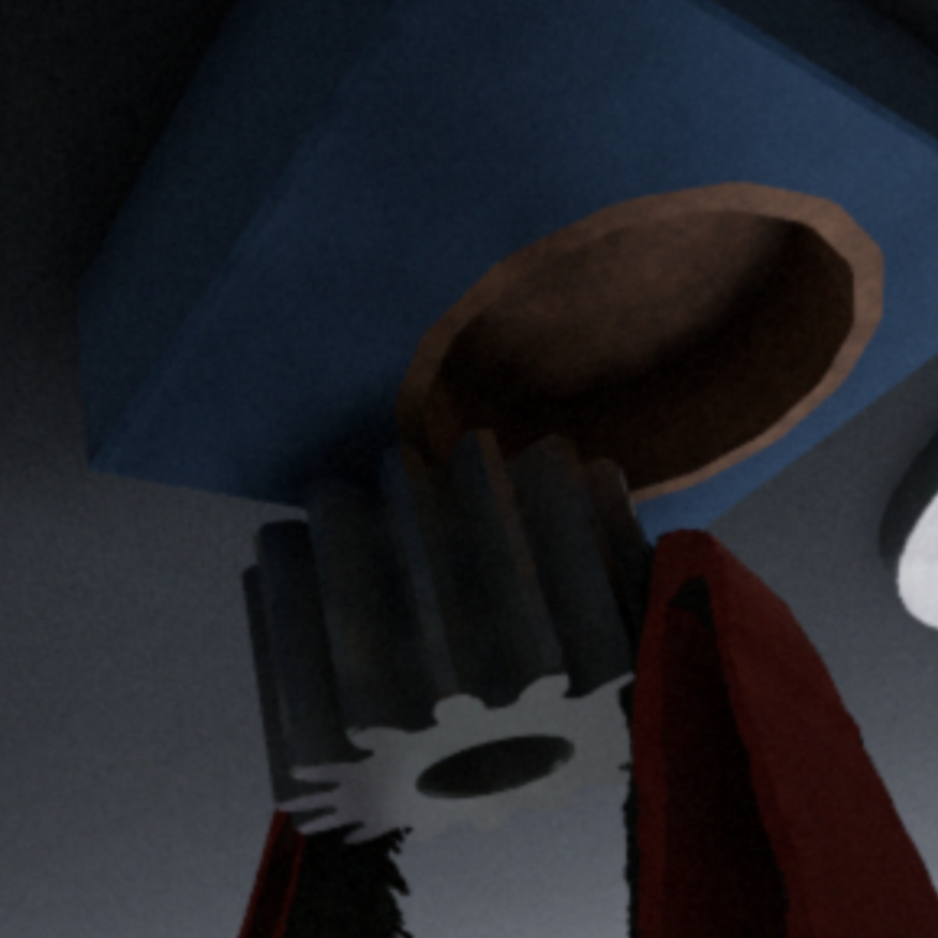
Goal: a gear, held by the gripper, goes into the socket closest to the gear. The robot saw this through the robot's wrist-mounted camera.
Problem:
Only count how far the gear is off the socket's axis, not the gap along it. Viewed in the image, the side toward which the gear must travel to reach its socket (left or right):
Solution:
Right
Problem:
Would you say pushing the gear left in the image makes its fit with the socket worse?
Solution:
Yes
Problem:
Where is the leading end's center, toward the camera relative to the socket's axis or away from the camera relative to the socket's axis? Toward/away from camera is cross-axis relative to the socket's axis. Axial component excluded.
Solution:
Away
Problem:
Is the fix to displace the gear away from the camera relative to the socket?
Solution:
No
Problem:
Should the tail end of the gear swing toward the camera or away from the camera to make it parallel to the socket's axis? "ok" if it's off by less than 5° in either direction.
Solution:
ok
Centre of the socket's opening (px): (639, 378)
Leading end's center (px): (439, 545)
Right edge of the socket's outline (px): (856, 308)
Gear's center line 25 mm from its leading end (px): (495, 766)
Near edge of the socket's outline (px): (617, 228)
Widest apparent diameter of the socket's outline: 456 px
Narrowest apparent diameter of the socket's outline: 253 px
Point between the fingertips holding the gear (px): (472, 666)
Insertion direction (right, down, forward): [-0.21, -0.82, 0.53]
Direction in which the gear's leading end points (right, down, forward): [-0.21, -0.82, 0.53]
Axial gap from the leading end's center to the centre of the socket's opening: 3.6 mm
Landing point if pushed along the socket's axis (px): (432, 517)
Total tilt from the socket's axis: 1°
